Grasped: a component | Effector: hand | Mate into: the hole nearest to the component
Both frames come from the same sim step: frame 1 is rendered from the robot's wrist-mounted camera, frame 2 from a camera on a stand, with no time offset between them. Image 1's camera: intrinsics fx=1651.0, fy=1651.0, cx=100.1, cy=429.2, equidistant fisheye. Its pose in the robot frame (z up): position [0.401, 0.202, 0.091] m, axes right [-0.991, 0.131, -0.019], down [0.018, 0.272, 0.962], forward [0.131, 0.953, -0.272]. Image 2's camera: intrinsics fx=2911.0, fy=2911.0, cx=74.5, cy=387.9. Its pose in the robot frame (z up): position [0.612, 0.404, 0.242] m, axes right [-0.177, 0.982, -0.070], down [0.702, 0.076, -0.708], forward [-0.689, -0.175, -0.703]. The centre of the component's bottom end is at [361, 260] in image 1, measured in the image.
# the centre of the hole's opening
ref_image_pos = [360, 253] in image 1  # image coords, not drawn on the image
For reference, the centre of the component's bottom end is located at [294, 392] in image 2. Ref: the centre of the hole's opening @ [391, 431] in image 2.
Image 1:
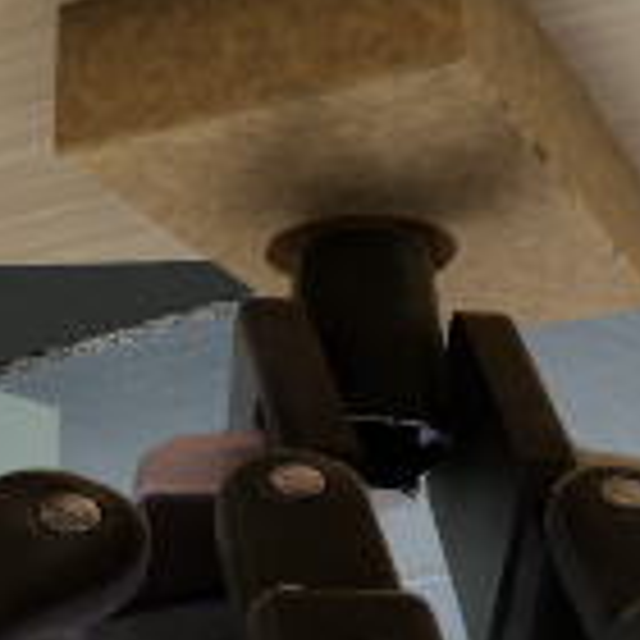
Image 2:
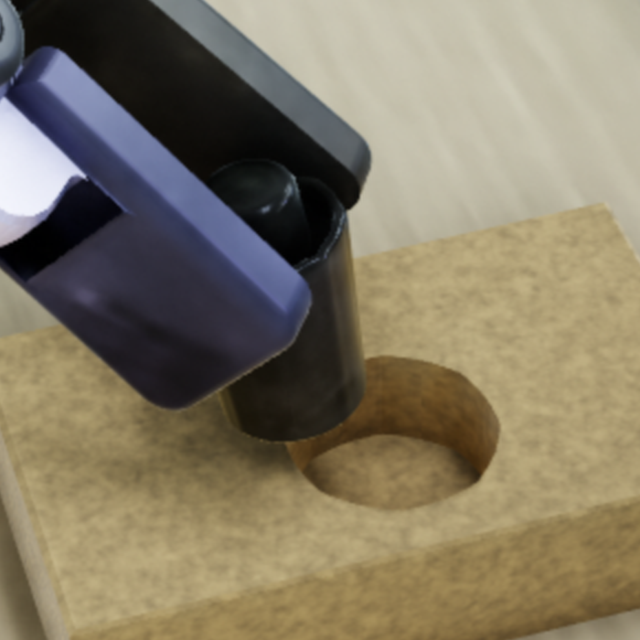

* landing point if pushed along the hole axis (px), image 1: [359, 218]
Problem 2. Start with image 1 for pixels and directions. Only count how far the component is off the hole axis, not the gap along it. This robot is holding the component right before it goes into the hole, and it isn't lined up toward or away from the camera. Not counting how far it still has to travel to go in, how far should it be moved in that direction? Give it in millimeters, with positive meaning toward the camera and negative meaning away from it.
-10 mm
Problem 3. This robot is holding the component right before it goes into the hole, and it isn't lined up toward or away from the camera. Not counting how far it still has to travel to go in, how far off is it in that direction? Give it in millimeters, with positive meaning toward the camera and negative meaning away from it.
+10 mm
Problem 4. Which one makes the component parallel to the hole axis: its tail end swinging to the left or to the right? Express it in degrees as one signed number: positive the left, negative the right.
+1
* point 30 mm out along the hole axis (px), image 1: [368, 501]
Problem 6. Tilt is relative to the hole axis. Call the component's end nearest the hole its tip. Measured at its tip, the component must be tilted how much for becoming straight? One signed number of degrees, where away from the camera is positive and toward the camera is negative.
-9°
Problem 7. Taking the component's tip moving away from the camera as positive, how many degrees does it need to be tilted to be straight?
-9°
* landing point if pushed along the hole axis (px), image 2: [295, 425]
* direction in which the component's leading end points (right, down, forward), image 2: [0.22, 0.72, 0.66]
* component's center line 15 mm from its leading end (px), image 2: [269, 287]
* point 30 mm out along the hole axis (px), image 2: [393, 220]
